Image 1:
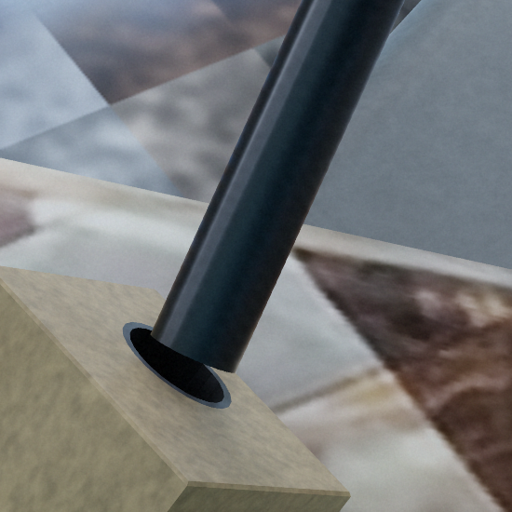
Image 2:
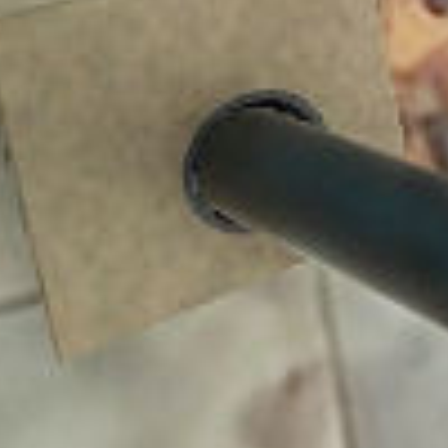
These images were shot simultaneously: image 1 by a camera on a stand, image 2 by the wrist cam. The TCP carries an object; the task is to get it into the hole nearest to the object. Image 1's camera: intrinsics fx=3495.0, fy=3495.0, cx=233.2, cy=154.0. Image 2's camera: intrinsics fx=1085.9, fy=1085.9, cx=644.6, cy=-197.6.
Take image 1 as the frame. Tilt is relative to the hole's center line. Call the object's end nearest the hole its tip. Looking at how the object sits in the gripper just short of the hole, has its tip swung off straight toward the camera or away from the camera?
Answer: Its tip has swung 10° toward the camera.
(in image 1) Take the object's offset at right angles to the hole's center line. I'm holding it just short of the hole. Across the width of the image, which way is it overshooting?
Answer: To the right.
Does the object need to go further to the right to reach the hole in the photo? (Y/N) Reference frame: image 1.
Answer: N
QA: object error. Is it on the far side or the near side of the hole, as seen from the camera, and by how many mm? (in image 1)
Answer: Near side, 4.3 mm
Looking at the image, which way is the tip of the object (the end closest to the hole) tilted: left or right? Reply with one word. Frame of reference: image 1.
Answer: right
